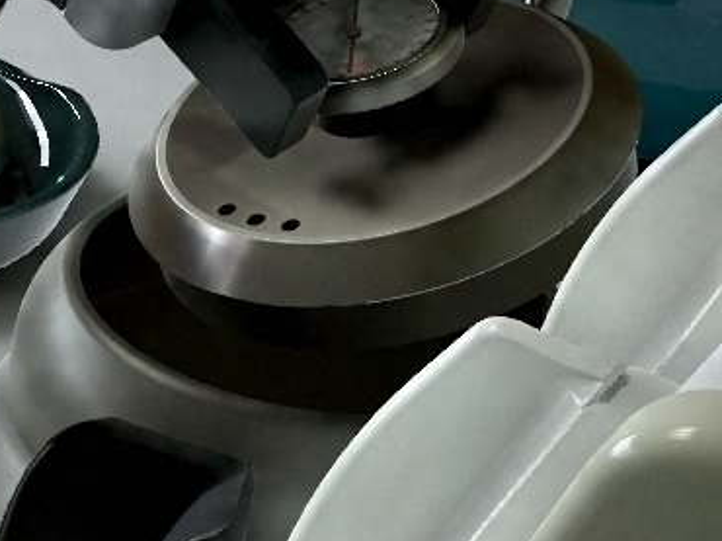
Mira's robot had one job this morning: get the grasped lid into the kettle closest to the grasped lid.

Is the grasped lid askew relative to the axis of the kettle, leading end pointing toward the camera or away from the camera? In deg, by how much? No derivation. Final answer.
away, 9°
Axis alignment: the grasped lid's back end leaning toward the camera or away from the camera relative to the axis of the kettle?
toward
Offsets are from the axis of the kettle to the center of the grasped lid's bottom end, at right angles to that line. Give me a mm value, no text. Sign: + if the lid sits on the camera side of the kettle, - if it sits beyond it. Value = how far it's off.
6.7
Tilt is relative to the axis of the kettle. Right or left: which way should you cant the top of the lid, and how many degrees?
Right, 20 degrees
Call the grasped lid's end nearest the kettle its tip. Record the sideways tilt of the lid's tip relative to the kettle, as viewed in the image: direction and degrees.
Right, 20°
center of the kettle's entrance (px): (315, 291)
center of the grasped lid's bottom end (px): (393, 200)
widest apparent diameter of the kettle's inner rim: 479 px
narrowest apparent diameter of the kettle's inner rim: 231 px
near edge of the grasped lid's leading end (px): (382, 347)
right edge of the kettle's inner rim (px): (553, 333)
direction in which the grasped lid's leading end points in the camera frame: [0.27, 0.81, 0.53]
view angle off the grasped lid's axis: 56°
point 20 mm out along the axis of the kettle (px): (333, 185)
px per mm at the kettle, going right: 6.1
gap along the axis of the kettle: 22.7 mm
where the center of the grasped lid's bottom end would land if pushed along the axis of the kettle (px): (371, 321)
